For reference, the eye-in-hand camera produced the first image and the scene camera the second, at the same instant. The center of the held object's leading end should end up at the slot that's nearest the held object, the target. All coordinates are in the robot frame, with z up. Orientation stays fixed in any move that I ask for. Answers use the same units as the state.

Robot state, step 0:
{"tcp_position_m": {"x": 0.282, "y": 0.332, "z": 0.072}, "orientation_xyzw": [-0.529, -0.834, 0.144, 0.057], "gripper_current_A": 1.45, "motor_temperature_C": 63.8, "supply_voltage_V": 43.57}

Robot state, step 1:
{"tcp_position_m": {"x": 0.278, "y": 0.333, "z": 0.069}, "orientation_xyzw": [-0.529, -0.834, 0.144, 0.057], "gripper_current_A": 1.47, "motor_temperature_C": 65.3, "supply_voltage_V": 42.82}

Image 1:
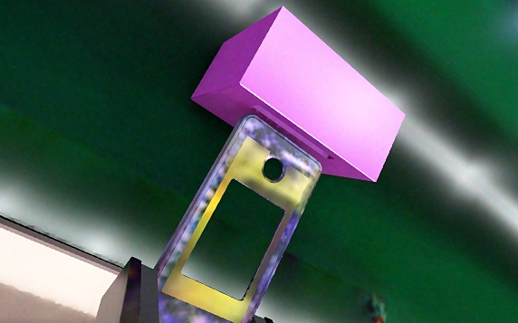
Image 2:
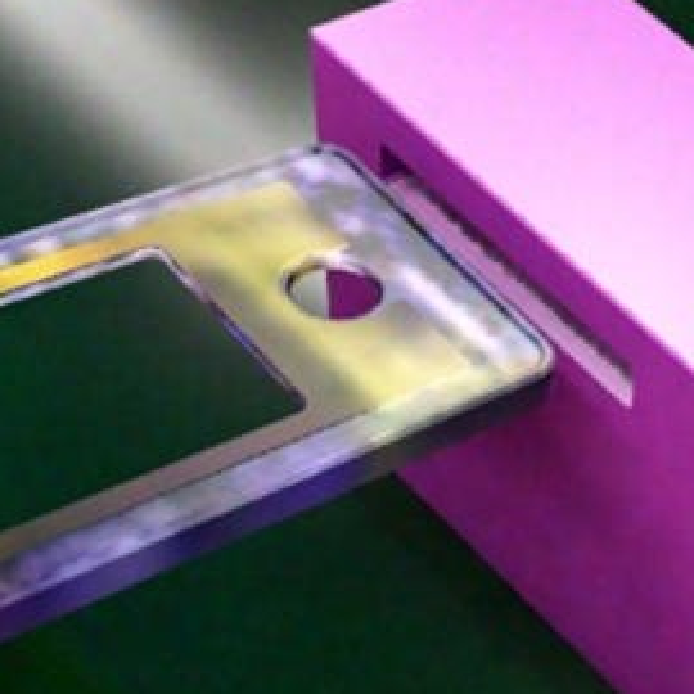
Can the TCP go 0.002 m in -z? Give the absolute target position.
{"x": 0.278, "y": 0.333, "z": 0.067}
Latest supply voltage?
42.82 V
